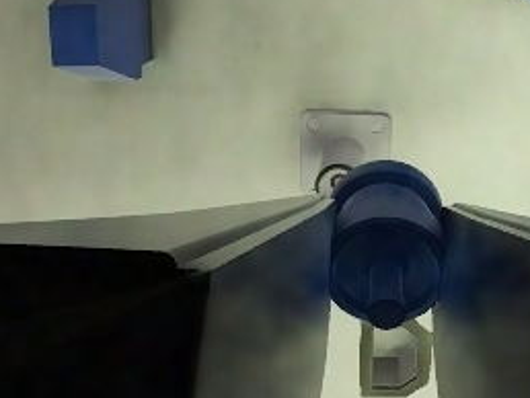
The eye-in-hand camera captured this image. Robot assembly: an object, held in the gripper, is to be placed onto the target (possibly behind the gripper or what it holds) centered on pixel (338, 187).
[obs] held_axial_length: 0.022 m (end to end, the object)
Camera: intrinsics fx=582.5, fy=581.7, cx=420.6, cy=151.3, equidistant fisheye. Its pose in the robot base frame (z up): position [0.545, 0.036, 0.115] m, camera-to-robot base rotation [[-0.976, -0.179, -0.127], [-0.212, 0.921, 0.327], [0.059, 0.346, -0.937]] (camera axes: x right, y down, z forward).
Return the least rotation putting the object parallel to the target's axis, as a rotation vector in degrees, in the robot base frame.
[0, 0, 0]
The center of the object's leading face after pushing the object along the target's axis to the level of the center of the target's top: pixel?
(384, 147)
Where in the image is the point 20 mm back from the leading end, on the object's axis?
(387, 301)
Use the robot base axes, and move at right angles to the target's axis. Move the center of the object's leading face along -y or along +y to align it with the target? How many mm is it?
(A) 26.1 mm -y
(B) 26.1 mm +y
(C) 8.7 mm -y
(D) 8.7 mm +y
D
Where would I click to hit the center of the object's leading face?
(385, 211)
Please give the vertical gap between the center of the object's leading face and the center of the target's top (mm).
24.2 mm
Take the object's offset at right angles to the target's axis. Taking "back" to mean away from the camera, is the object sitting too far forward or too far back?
too far forward
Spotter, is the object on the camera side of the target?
Yes
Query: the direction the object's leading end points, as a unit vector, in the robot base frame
[0.01, 0.00, -1.00]
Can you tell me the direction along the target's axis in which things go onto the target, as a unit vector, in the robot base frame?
[0.00, 0.00, -1.00]
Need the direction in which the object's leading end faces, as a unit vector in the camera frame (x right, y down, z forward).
[-0.06, -0.35, 0.94]
